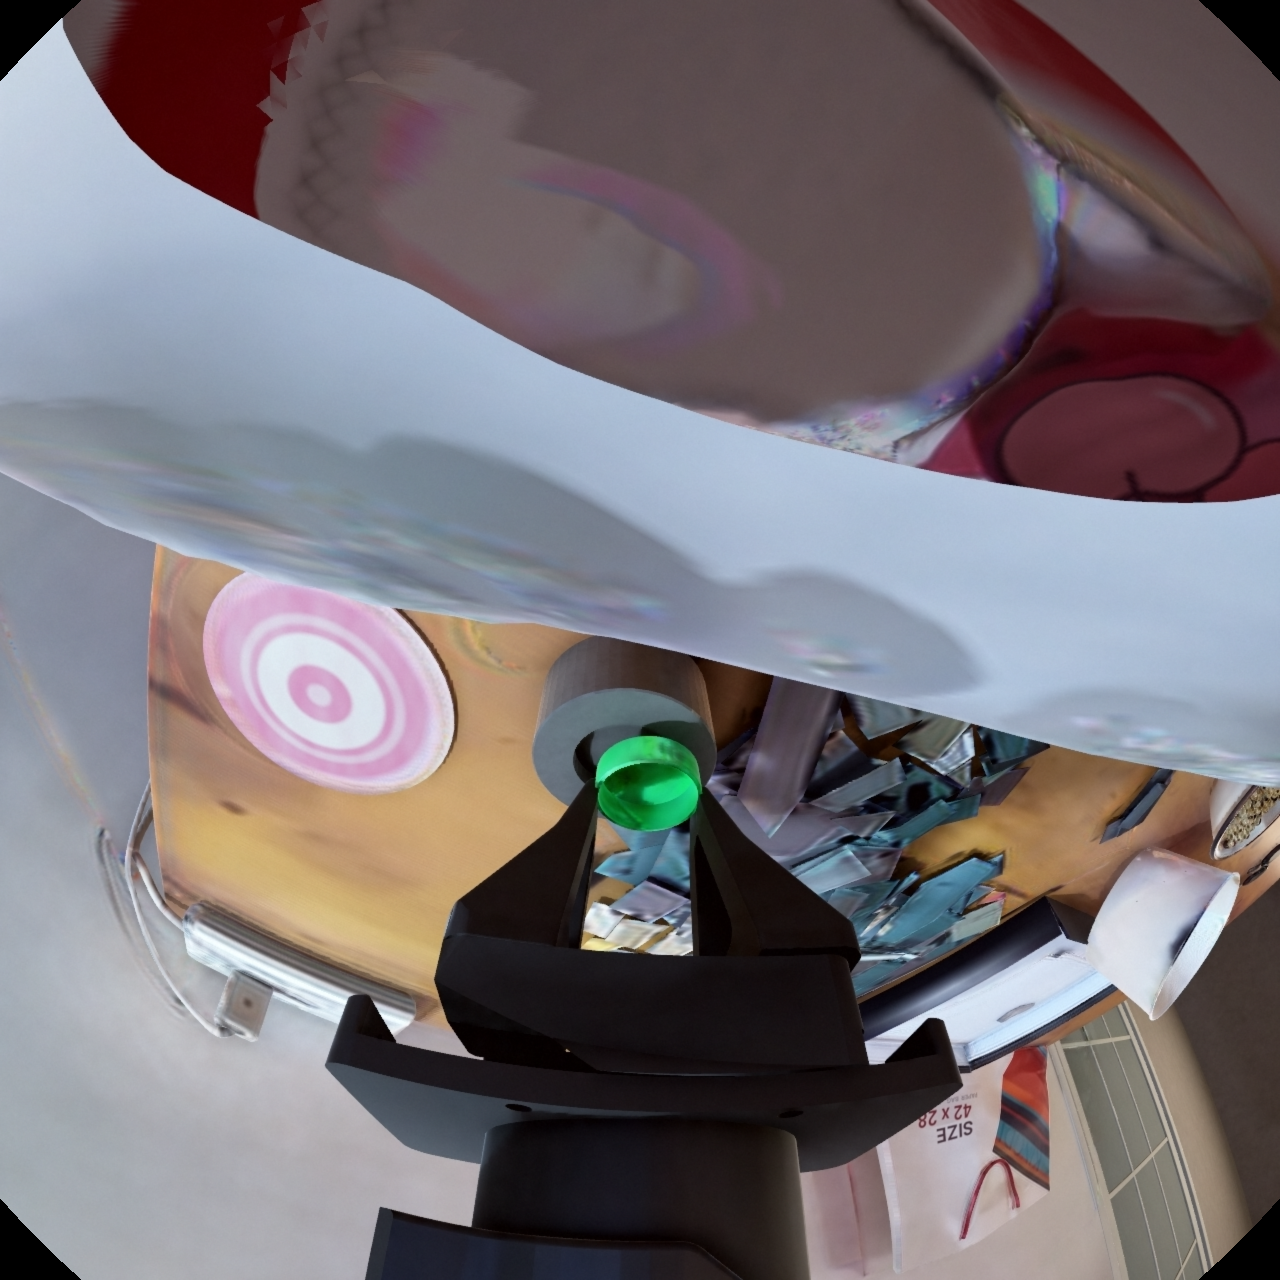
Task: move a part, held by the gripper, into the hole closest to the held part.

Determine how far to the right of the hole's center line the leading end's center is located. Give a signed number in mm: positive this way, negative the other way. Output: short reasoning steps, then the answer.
Leading end at (647, 770), hole at (624, 762)
Gap along the axis ≈ 6.8 mm
Pushed straight in, it lands at (647, 754)
Its miss has a component of 22.7 px to the right
Scale that way ≈ 3.32 px/mm
Offset = 22.7 / 3.32 = 6.8 mm
So: 6.8
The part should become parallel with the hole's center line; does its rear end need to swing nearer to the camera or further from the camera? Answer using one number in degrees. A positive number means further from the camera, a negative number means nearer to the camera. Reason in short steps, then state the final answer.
If it were straight, the part would be seen about 46° from end-on
It's seen about 45° from end-on
Its rear end leans 46 - 45 = 1° nearer to the camera, so its leading end points further from the camera
So: 1
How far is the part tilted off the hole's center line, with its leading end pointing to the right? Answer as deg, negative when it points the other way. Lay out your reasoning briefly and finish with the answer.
Leading end at (647, 770)
10 mm back along its center line: (648, 796)
If it were straight, that would be at (648, 796)
The difference has a component of 0.5 px to the left
At about 3.6 px/mm, that's 0.5 / 3.6 = 0.1 mm
Its rear end leans asin(0.1 / 10) = 1° that way, so its leading end points to the right
So: 1
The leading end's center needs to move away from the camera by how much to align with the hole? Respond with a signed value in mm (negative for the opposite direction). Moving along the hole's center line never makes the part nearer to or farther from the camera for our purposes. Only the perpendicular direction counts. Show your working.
Leading end at (647, 770), hole at (624, 762)
Gap along the axis ≈ 6.8 mm
Pushed straight in, it lands at (647, 754)
Its miss has a component of 7.8 px nearer to the camera
Scale that way ≈ 2.36 px/mm
Offset = 7.8 / 2.36 = 3.3 mm
So: 3.3
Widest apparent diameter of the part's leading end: 101 px
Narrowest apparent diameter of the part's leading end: 71 px
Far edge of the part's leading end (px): (647, 804)
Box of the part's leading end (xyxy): [597, 733, 697, 804]
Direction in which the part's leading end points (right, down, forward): [0.00, -0.53, 0.85]
